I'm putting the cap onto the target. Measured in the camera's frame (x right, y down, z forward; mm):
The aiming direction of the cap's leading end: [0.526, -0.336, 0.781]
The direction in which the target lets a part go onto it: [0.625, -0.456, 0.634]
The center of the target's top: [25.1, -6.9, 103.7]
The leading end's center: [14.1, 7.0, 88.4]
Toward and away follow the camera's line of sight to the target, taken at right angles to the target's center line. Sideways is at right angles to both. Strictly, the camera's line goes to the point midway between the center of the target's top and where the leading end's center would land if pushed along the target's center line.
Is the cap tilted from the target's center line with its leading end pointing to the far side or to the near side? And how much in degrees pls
12° to the far side
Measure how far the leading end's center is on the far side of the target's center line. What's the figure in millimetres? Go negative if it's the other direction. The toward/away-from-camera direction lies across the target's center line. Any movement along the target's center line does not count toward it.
0
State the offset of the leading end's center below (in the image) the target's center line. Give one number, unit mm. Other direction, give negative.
+5
